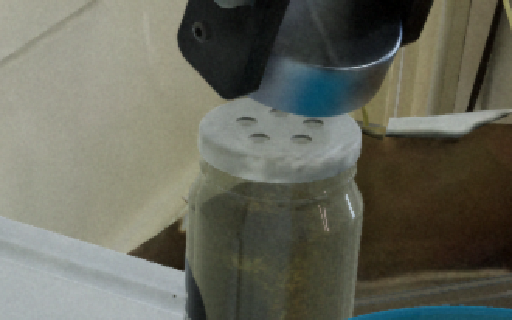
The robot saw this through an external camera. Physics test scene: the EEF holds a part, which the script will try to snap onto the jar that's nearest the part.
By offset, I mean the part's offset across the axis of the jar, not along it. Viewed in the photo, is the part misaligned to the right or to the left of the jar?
Right
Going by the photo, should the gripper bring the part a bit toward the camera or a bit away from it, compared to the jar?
A bit toward the camera, 1.9 mm.
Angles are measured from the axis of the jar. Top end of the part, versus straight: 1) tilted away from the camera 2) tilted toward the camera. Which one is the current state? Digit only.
2
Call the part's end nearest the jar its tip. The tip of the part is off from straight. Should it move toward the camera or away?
toward
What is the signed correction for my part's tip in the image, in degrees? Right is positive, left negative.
15°
